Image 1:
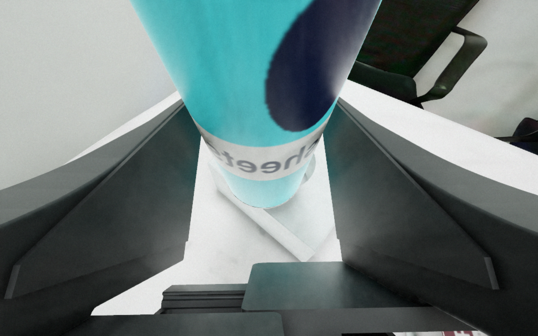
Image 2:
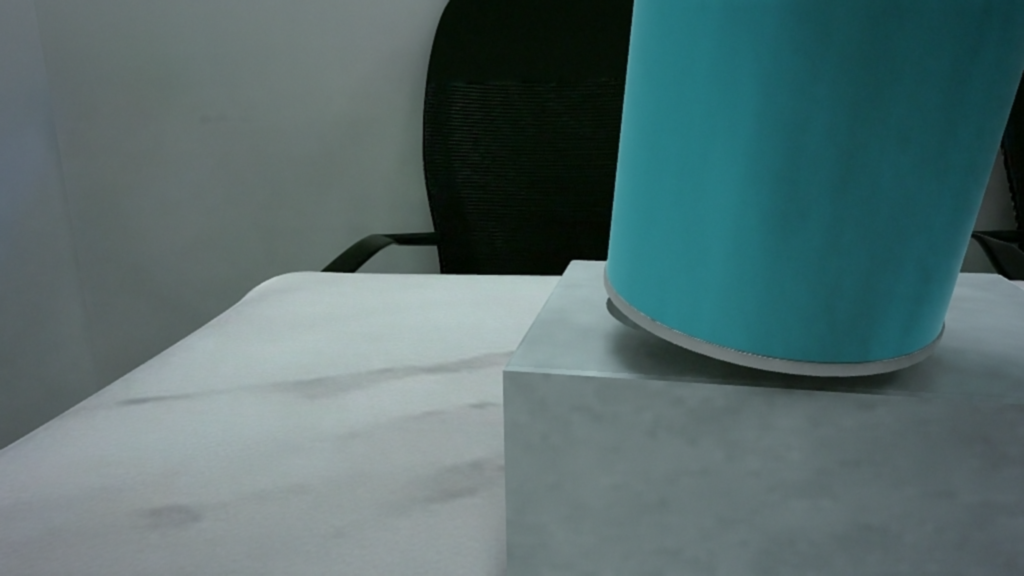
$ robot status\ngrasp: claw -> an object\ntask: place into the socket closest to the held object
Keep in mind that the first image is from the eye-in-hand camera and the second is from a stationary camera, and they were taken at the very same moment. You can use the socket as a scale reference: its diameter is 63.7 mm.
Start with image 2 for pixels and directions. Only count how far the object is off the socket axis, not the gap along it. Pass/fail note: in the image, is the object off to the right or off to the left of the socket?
Off to the right
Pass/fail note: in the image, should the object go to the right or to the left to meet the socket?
To the left
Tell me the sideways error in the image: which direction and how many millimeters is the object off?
Right, 3.8 mm
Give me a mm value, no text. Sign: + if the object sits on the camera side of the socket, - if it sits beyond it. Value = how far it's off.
25.0
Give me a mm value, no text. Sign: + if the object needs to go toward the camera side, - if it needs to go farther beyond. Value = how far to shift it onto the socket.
-25.0
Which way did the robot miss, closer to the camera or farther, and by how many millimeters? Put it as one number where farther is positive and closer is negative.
-25.0 mm
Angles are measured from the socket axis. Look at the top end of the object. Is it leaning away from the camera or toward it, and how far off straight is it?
Toward the camera, 8 degrees
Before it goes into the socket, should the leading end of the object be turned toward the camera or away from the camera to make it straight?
toward
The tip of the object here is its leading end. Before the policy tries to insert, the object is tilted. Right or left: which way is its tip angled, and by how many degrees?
Left, 6 degrees
